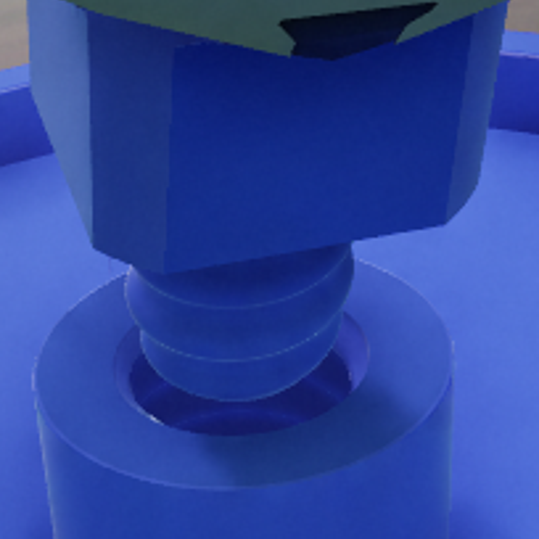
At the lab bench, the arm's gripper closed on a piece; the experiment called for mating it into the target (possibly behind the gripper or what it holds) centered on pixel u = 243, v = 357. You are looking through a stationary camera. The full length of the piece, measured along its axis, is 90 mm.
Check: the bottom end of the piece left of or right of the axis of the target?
left
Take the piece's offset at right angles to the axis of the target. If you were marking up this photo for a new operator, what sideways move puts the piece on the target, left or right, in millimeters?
Right, 1 mm
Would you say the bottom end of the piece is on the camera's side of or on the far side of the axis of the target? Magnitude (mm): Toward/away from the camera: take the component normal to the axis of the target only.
camera's side, 4 mm
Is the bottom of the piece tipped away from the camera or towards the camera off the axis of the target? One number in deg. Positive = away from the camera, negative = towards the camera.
6
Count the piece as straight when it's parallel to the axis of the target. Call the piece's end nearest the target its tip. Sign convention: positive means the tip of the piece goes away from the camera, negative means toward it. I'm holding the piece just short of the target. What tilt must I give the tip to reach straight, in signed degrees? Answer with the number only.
-6
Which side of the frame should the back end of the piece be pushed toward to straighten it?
Left
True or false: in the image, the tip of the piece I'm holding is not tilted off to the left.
False
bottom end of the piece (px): (229, 351)
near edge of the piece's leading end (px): (232, 411)
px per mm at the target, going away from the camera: 5.6
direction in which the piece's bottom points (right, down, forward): [0.07, 0.68, 0.73]
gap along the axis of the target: 4 mm
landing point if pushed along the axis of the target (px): (231, 382)
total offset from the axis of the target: 4 mm
